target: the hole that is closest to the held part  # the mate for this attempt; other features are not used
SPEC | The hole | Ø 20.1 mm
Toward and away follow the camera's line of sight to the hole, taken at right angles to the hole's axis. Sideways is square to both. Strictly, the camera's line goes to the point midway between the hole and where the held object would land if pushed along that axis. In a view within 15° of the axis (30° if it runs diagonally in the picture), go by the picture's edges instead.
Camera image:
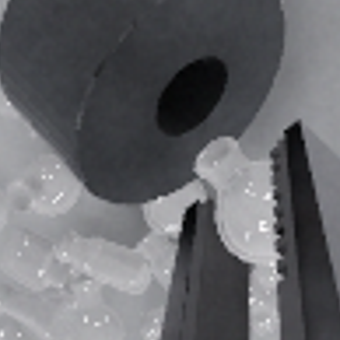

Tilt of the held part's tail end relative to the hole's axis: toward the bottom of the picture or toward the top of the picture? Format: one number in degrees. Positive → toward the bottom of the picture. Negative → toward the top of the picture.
6.1
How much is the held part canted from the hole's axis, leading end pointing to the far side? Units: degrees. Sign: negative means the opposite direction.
2.0
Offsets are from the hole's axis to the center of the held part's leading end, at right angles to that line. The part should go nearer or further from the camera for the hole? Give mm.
Further, 3.7 mm.
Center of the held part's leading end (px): (214, 154)
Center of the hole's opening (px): (192, 97)
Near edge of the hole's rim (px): (172, 78)
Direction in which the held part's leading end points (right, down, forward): [-0.57, -0.57, 0.59]
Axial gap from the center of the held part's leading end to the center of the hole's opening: 15.0 mm
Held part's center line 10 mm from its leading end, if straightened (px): (249, 185)
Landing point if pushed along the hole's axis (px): (166, 113)
